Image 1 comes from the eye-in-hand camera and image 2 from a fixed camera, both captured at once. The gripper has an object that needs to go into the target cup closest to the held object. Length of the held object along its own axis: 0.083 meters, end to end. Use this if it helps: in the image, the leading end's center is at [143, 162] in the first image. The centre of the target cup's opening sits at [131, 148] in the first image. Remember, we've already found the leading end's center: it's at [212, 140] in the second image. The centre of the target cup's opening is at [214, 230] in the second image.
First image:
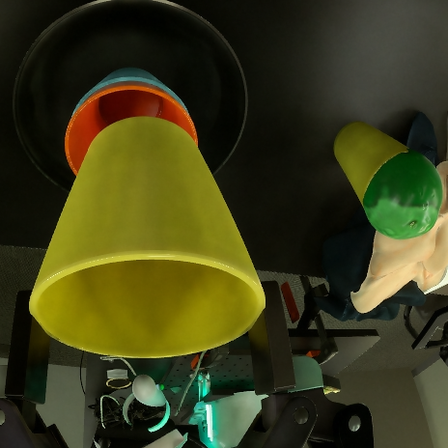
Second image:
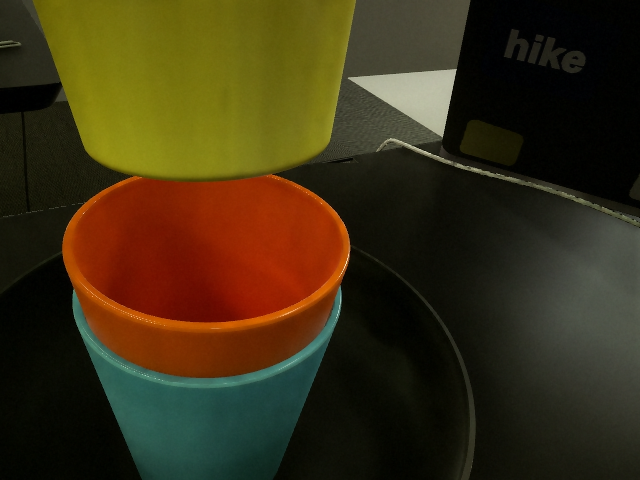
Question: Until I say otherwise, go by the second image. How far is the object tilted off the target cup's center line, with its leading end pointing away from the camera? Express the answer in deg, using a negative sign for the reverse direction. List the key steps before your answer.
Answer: If it were straight, the object would be seen about 64° from end-on
It's seen about 72° from end-on
Its tail end leans 72 - 64 = 8° away from the camera, so its leading end points toward the camera
Answer: -8

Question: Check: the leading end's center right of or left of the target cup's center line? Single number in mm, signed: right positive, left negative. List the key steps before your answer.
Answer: Leading end at [212, 140], target cup at [214, 230]
Gap along the axis ≈ 32.4 mm
Pushed straight in, it lands at [211, 252]
Its miss has a component of 2.6 px left
Scale that way ≈ 3.72 px/mm
Offset = 2.6 / 3.72 = 0.7 mm
Answer: -0.7

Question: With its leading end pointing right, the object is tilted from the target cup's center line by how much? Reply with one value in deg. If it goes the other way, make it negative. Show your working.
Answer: Leading end at [212, 140]
20 mm back along its center line: [205, 50]
If it were straight, that would be at [212, 53]
The difference has a component of 7.1 px left
At about 4.8 px/mm, that's 7.1 / 4.8 = 1.5 mm
Its tail end leans asin(1.5 / 20) = 4° that way, so its leading end points right
Answer: 4

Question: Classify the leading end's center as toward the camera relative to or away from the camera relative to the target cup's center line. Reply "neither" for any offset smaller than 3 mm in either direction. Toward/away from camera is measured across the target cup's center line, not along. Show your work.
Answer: The second image: leading end at [212, 140], target cup at [214, 230]
The first image: leading end at [143, 162], target cup at [131, 148]
Let g be the gap along the axis, d the offset away from the second image's camera, and s the offset to the right in the second image
s ≈ -0.7 mm
In the second image it looks 20.9 mm out along the axis: 0.82 g + 0.57 d = 20.9
In the first image it looks 5.7 mm across the axis (right is positive): -0.51 d - 0.86 s = 5.7
Solving: g = 32.4 mm, d = -10.0 mm
Answer: toward
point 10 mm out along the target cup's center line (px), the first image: [131, 156]
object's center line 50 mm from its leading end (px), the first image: [146, 243]
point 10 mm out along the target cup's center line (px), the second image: [214, 200]
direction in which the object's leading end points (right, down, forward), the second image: [-0.03, 0.88, 0.47]
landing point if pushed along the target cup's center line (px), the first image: [141, 135]
